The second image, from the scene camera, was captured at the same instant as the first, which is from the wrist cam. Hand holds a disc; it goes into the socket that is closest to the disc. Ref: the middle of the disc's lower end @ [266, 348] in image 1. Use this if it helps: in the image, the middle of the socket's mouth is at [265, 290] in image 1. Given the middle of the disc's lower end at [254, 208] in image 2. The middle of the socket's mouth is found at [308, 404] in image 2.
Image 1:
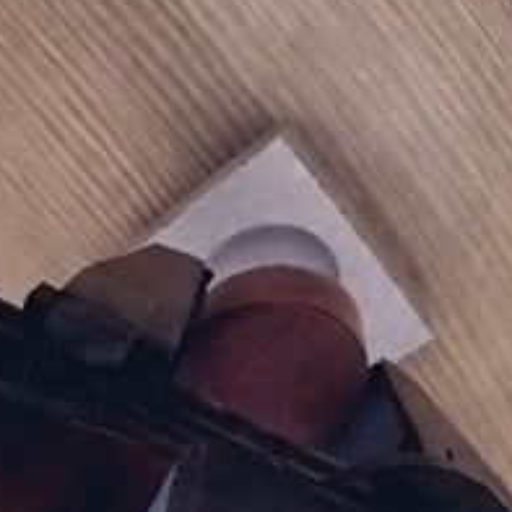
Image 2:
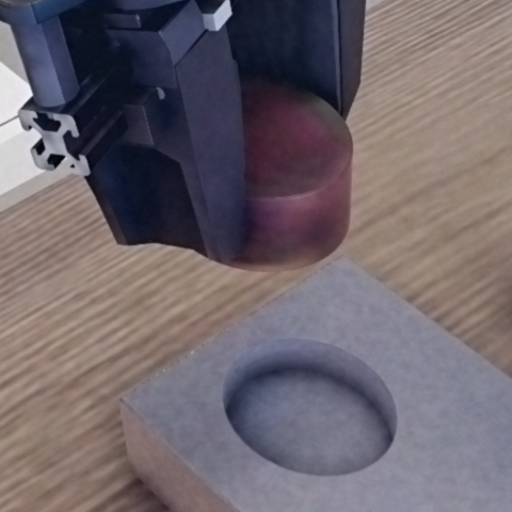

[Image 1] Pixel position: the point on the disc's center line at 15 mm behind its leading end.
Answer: [261, 387]
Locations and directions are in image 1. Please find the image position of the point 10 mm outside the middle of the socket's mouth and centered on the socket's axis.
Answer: [262, 305]
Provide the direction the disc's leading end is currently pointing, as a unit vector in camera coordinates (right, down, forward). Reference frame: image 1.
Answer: [0.13, -0.51, 0.85]
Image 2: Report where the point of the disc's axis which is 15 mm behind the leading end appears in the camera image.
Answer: [253, 146]
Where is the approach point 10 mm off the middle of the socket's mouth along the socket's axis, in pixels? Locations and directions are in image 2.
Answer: [309, 375]
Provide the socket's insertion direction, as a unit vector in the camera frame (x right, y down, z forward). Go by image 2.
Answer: [0.08, 0.64, 0.77]
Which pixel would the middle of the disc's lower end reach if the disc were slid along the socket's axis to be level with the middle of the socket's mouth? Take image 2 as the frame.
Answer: [258, 389]
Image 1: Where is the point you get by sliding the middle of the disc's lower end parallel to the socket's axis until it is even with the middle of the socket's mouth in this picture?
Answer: [284, 253]
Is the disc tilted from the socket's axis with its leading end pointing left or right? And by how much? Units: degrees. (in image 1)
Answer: Left, 1 deg
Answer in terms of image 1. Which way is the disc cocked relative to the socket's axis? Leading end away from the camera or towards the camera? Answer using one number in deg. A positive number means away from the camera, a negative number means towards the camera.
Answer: 0
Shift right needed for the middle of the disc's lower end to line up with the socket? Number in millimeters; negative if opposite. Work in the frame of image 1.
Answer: -3
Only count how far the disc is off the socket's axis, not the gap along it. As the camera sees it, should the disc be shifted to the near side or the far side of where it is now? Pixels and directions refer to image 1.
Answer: the far side
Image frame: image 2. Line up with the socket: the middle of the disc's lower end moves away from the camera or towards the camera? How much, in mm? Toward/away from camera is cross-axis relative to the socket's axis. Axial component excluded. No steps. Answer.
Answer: Towards, 4 mm
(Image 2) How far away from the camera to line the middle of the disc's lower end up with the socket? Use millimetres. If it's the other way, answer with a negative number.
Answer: -4
